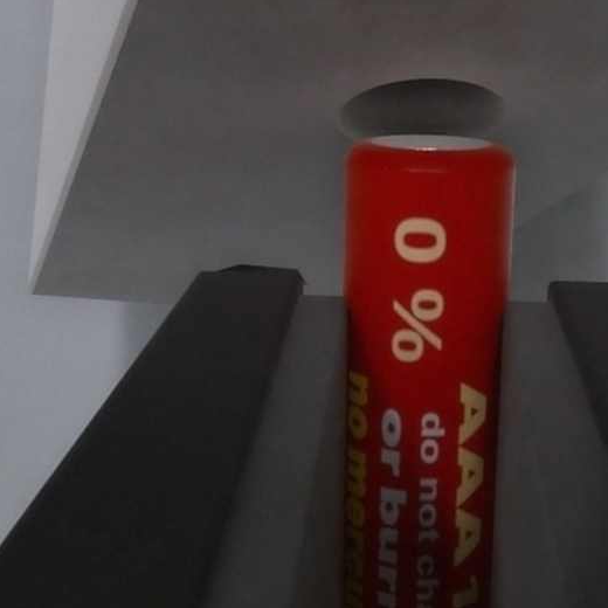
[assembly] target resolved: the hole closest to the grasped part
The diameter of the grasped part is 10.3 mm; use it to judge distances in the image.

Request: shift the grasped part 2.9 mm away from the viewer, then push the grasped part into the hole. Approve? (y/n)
No. Swing the grasped part's tail end 5° to the right and 30° toward the viewer, pivoting on its leading end. Then make that move, and guide it straight in.
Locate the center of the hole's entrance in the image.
(422, 118)
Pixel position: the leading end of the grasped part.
(430, 140)
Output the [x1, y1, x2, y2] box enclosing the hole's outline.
[337, 78, 507, 152]
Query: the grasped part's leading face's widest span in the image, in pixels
171
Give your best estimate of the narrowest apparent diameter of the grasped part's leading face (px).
18
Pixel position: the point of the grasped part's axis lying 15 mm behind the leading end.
(423, 378)
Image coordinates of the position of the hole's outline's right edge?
(507, 113)
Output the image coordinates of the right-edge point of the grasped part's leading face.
(516, 143)
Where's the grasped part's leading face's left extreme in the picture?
(345, 138)
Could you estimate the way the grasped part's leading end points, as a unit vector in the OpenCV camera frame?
[0.02, -0.98, -0.18]
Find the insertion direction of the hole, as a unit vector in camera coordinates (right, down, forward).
[-0.04, -0.94, 0.34]
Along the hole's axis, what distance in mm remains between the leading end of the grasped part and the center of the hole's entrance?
2.9 mm
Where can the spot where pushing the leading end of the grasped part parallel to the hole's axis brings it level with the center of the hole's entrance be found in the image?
(428, 97)
